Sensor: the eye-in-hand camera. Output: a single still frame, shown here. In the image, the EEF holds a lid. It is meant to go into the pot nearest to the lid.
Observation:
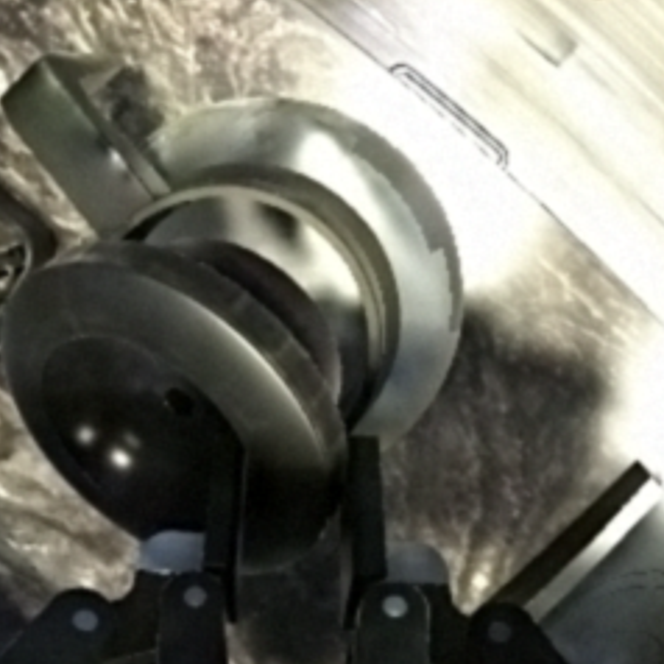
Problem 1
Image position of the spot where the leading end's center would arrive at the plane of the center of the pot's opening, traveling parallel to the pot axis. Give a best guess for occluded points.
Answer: (253, 317)

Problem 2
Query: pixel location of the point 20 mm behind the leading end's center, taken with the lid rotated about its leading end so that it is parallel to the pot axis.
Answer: (213, 365)

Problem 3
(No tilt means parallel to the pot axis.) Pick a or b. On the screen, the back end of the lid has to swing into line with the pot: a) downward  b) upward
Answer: b

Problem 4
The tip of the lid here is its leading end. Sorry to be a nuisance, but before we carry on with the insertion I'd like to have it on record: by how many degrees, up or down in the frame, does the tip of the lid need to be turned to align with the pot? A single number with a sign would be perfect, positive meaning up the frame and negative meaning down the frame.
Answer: -21°

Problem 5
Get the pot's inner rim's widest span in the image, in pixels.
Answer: 289

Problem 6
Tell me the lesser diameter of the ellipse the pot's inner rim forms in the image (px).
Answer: 271

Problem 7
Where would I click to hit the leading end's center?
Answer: (230, 345)

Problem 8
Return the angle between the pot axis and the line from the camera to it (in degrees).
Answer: 19

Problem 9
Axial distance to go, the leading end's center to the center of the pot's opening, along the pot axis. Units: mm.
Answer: Can't tell exactly from this far: roughly 28 to 53 mm. A closer look would settle it.

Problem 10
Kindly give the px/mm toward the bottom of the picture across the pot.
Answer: 3.1

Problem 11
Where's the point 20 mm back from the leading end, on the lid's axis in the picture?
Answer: (191, 389)

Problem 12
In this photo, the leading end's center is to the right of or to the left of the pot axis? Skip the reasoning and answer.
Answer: Right

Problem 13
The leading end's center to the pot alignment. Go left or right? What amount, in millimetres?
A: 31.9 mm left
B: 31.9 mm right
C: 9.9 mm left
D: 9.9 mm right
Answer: C

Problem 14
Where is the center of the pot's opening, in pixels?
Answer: (222, 342)

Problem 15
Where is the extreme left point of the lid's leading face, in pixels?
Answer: (132, 320)

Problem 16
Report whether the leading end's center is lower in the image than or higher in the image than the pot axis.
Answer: Higher

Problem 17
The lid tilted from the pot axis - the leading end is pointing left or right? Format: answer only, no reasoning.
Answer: Right

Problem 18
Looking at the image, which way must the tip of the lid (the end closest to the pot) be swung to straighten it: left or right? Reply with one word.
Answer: left

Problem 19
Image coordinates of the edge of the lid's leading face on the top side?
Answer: (204, 235)

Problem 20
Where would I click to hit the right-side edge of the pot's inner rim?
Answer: (370, 348)

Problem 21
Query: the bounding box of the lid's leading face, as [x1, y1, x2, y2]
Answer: [130, 235, 342, 439]

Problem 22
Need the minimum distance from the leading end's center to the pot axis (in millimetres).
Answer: 13.0
